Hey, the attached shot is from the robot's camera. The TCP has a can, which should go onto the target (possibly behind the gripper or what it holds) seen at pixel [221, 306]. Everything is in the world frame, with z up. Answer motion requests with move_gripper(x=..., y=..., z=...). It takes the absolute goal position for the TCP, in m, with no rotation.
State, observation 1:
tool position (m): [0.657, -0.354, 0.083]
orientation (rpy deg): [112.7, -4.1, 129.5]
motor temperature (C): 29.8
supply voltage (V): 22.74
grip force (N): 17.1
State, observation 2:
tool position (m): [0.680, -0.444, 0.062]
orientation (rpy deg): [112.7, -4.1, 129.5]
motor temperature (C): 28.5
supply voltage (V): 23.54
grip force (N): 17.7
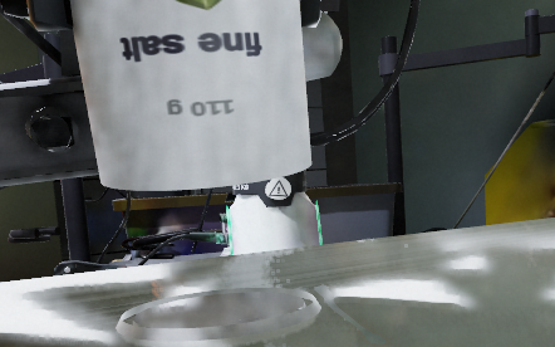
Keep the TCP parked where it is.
move_gripper(x=0.680, y=-0.444, z=0.062)
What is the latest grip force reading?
17.7 N
